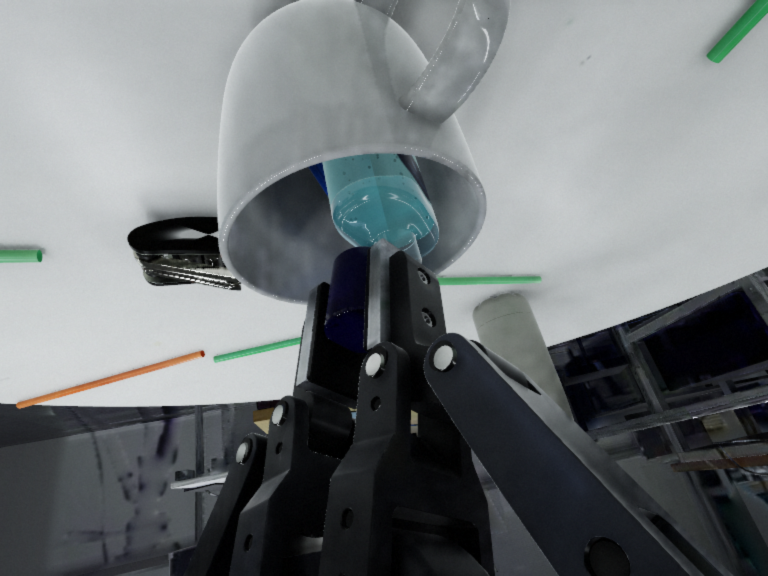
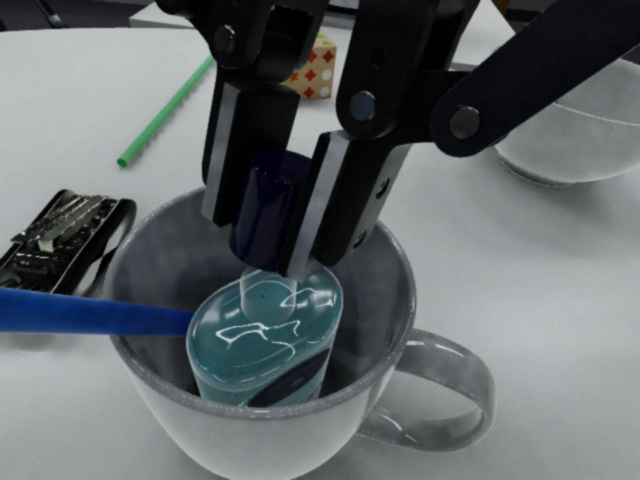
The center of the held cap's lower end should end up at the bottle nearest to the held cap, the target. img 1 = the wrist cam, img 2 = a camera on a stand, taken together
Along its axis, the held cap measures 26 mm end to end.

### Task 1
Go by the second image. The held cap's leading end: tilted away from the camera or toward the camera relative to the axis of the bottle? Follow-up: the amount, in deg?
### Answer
toward, 12°
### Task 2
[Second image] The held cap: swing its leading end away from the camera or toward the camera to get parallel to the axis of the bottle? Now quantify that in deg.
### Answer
away, 12°
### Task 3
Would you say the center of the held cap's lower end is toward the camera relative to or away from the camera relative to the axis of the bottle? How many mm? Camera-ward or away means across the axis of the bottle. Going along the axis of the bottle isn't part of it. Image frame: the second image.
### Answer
away, 12.0 mm
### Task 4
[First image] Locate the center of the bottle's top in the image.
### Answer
(393, 242)
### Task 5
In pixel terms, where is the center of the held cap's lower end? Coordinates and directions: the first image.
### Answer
(365, 270)
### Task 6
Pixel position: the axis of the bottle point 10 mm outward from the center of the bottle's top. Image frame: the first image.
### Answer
(399, 266)
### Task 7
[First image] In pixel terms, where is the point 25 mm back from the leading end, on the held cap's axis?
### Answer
(362, 329)
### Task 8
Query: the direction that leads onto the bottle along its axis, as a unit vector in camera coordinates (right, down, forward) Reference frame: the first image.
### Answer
[-0.19, -0.88, 0.44]
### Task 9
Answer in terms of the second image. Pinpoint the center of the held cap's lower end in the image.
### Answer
(267, 248)
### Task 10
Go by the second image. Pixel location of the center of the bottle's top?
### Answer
(267, 301)
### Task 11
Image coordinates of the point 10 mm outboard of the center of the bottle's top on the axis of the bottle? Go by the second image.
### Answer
(267, 279)
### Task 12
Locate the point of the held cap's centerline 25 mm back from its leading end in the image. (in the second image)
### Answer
(291, 170)
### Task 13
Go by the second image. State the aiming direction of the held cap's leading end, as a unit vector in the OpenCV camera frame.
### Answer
[-0.32, 0.81, 0.50]
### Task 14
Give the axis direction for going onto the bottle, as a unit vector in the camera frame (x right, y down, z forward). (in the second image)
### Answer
[-0.09, 0.70, 0.71]
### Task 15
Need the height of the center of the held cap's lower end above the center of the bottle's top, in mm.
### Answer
9.5 mm
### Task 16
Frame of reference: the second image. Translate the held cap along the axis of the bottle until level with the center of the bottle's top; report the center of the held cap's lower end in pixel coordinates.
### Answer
(267, 269)
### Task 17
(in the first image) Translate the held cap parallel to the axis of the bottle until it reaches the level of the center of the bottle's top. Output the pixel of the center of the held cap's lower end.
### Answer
(360, 246)
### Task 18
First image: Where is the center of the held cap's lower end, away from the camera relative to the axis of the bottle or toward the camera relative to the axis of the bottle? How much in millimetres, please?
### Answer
toward, 2.1 mm
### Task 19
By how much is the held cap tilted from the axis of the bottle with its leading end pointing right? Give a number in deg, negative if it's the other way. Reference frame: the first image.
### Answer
+9
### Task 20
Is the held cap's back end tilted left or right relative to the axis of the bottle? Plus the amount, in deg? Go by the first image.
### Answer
left, 9°
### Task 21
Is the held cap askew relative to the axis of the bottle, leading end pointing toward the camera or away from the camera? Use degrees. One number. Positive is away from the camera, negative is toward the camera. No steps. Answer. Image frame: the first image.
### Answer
+17
